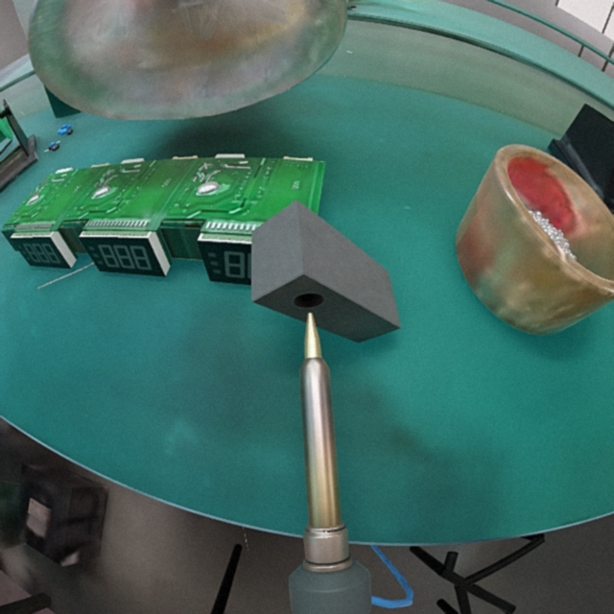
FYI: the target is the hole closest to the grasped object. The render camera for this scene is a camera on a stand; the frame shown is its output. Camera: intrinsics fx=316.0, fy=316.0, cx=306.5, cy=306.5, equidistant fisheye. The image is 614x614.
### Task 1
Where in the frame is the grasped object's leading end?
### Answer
x=309, y=312
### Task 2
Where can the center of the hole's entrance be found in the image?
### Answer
x=308, y=300
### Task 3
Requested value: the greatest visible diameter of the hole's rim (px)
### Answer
30
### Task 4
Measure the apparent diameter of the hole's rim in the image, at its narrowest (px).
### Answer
14
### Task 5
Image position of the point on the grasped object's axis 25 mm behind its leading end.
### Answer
x=316, y=402
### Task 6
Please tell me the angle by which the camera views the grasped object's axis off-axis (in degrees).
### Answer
64
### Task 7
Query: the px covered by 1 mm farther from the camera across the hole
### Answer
1.5
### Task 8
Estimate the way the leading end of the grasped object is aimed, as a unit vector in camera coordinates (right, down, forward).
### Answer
[-0.06, -0.89, 0.45]
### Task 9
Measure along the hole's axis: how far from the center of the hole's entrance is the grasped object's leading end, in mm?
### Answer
6.2 mm
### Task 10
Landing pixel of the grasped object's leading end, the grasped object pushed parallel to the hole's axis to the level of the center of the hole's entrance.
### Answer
x=308, y=292
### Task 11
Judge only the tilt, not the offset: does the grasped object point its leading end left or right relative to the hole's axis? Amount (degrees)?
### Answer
1° right
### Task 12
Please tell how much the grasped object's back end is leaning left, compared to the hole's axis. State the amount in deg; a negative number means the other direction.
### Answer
1
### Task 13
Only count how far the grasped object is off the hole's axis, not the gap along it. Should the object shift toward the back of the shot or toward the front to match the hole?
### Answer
Toward the back
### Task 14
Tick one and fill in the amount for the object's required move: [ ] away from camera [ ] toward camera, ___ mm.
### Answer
Away from camera, 4.9 mm
